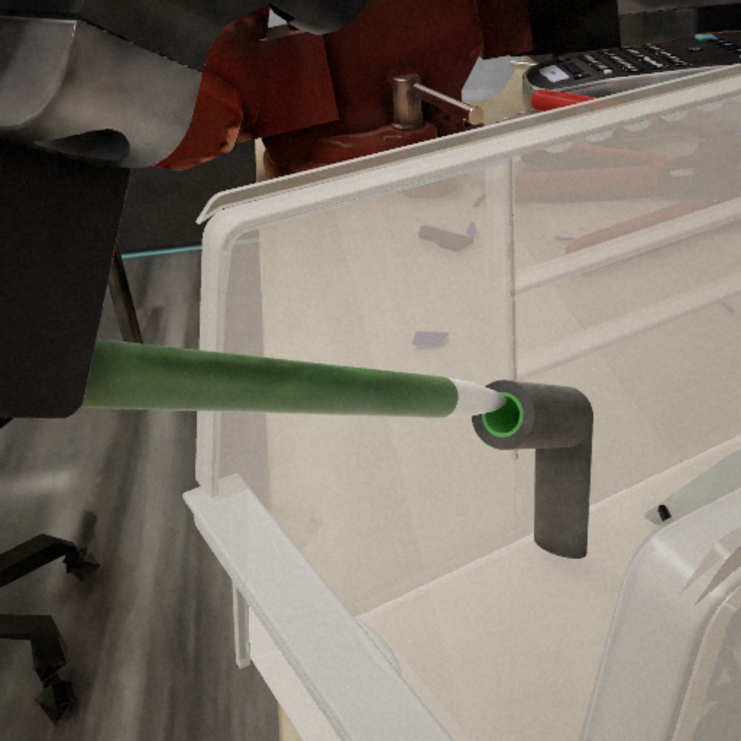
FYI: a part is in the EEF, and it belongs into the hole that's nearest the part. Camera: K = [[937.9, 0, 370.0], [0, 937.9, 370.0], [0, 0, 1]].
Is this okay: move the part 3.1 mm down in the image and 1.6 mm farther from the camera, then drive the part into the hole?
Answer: Yes. It's already straight, so go ahead.
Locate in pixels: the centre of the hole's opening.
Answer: (502, 414)
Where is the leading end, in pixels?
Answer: (504, 401)
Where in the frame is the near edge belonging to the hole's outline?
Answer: (519, 415)
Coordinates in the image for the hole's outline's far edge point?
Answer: (485, 413)
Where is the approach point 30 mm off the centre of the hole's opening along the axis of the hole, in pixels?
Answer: (442, 412)
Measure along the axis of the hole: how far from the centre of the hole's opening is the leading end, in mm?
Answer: 2.6 mm
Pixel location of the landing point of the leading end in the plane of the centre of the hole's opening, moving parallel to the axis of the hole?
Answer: (509, 401)
